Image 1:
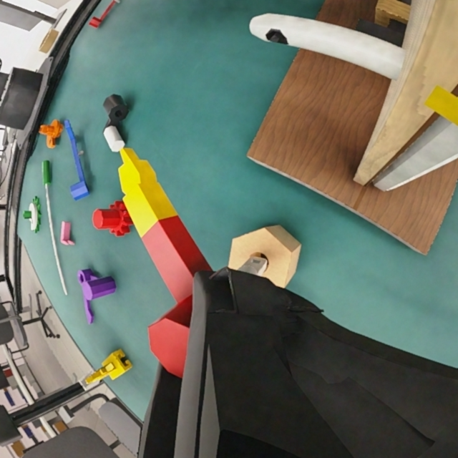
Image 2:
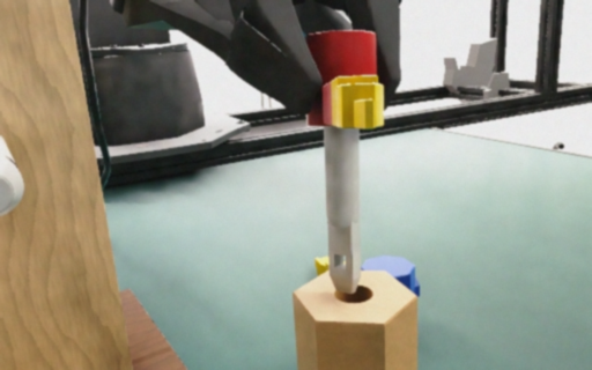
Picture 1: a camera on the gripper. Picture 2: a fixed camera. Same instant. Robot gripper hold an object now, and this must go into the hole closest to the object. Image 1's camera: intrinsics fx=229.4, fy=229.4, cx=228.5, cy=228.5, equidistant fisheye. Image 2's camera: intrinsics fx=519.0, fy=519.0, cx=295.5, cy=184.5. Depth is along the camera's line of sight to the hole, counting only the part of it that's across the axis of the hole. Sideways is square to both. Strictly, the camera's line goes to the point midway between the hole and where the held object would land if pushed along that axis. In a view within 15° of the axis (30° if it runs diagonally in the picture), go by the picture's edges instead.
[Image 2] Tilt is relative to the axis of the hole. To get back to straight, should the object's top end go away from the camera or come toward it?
Toward
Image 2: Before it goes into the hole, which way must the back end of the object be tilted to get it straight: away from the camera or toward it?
The back end must be tilted 8° toward the camera.
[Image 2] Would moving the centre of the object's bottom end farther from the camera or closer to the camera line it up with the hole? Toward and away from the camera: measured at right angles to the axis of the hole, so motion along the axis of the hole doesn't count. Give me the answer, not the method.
Farther
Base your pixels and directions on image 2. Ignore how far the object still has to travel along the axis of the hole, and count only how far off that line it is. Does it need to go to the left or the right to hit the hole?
right
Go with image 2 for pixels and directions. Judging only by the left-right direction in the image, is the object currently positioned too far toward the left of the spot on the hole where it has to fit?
Yes
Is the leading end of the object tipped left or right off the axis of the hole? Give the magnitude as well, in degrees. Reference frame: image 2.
1 degree left
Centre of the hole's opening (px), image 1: (258, 263)
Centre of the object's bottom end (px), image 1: (260, 259)
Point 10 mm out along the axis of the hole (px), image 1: (251, 266)
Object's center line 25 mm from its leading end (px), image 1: (245, 278)
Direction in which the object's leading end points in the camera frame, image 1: [0.37, -0.19, 0.91]
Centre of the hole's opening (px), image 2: (353, 293)
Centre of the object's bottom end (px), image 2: (345, 291)
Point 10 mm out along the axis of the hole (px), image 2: (352, 263)
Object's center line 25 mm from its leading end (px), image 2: (343, 209)
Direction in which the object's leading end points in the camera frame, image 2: [0.04, 0.99, 0.14]
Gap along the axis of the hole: 1.4 mm
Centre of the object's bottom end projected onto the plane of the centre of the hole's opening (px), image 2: (345, 295)
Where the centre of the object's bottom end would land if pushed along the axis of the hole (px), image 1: (261, 259)
